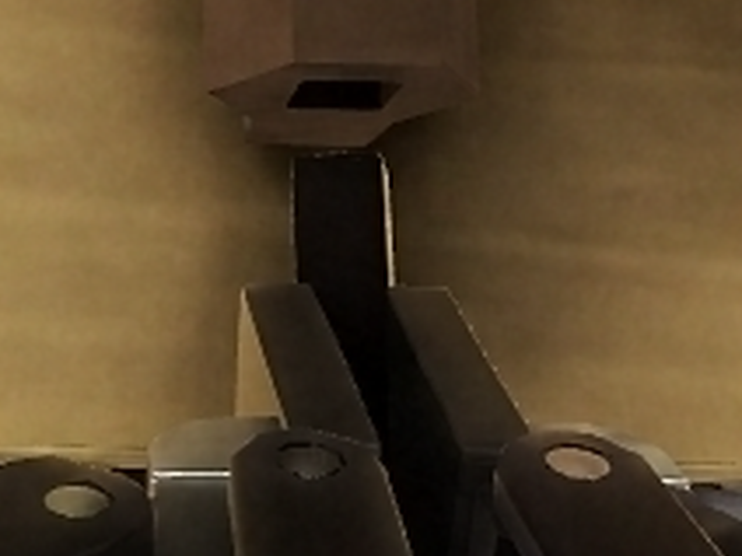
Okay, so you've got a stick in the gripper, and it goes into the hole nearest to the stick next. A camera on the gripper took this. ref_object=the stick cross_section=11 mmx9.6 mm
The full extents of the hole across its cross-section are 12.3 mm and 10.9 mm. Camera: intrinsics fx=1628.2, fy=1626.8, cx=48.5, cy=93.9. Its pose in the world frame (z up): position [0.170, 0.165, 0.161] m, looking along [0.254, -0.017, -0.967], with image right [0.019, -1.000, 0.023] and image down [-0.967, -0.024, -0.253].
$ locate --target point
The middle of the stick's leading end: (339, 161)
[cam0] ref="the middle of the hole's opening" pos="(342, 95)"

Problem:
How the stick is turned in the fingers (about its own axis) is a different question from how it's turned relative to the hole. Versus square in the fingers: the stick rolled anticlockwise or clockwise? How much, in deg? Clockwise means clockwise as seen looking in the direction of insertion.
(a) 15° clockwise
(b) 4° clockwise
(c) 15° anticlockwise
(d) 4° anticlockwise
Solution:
c

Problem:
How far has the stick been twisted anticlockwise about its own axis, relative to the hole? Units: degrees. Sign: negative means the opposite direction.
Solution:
16

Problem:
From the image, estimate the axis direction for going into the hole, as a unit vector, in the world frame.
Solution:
[1.00, 0.00, 0.00]

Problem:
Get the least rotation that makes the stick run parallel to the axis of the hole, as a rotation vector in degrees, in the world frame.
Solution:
[0, 0, -1]
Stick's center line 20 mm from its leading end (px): (348, 348)
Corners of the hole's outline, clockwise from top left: (302, 79), (405, 82), (380, 110), (284, 108)
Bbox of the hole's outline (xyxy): [284, 79, 405, 110]
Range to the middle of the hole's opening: 18.0 cm
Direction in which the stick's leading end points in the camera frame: [0.00, -0.97, 0.25]
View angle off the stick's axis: 78°
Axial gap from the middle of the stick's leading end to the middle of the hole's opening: 7.3 mm
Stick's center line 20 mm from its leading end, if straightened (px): (344, 348)
